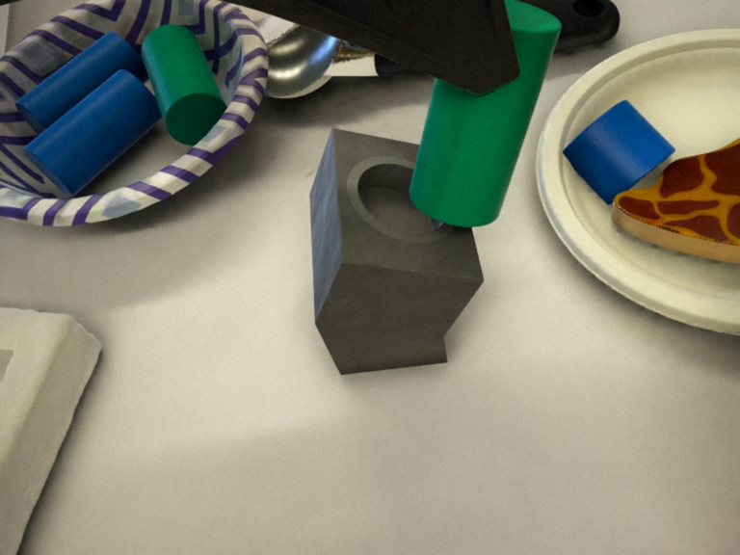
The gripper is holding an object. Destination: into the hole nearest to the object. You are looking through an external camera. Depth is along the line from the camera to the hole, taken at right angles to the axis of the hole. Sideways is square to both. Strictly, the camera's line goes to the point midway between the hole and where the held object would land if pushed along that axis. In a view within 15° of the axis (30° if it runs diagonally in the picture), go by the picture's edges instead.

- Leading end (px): [454, 201]
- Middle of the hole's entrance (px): [403, 197]
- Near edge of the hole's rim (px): [386, 225]
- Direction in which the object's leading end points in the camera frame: [-0.16, 0.78, 0.60]
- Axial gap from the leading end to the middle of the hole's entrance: 10 mm
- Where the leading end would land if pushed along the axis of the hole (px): [442, 221]
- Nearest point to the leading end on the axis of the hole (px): [413, 176]

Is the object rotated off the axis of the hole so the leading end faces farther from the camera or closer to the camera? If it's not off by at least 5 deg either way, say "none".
Closer

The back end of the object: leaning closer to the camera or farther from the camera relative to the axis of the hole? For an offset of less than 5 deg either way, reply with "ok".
Farther

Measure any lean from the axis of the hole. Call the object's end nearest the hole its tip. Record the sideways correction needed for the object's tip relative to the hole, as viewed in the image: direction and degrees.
Left, 12°

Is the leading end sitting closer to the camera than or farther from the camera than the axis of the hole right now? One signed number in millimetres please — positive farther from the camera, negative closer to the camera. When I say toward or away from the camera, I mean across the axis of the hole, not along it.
-1

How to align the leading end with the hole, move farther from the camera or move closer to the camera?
Farther
